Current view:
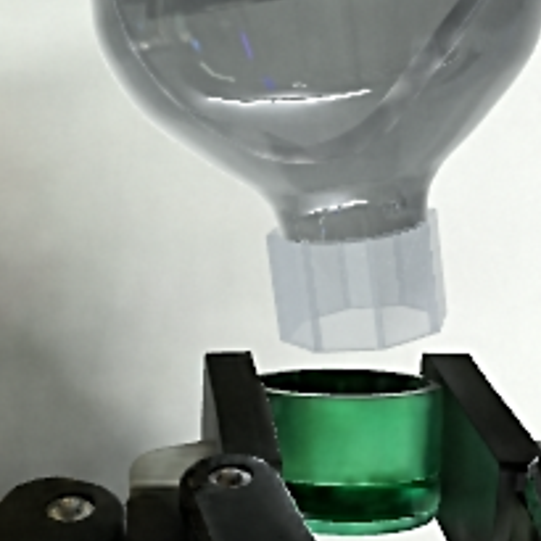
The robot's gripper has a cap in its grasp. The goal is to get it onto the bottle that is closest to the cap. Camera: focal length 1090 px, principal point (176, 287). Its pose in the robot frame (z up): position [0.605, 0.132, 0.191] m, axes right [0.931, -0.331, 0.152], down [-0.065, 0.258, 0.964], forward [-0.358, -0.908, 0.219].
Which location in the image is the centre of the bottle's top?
(363, 327)

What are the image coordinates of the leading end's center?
(340, 380)

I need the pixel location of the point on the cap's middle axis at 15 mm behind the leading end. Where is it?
(340, 478)

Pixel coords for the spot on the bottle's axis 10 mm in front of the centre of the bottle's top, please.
(371, 390)

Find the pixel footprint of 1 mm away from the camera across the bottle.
1.9

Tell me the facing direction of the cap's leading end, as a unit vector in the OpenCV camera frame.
[-0.01, -1.00, -0.05]

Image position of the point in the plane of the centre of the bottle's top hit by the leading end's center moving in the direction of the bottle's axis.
(334, 330)

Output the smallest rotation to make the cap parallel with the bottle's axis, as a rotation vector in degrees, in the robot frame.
[12, 5, 0]

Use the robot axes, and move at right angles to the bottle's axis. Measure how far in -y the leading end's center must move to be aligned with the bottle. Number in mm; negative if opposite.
0.6

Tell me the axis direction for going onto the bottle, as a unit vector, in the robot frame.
[0.00, 0.00, -1.00]

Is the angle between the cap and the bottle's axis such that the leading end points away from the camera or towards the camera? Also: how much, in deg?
Away, 11 deg

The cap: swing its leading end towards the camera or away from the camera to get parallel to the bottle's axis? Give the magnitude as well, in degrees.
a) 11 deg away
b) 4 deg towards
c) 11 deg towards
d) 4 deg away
c

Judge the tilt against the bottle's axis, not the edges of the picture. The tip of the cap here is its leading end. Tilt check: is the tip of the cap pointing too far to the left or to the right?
right

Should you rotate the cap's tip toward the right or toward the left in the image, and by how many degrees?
Toward the left, 7°
